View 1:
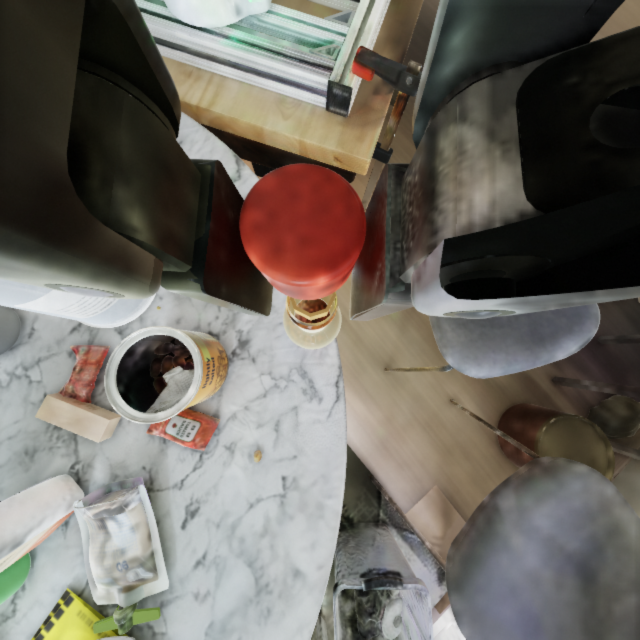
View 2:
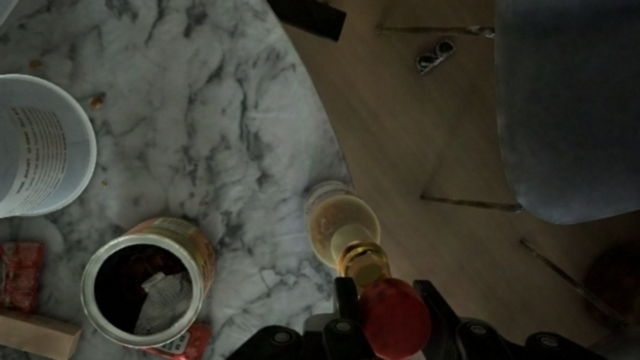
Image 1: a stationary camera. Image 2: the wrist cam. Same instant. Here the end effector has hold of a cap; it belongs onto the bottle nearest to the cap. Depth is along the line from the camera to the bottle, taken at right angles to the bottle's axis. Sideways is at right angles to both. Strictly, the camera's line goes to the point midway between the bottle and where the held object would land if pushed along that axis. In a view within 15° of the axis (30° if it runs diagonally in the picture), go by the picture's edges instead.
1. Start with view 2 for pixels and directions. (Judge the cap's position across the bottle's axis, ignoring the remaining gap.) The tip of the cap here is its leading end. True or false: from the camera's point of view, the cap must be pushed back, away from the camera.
True
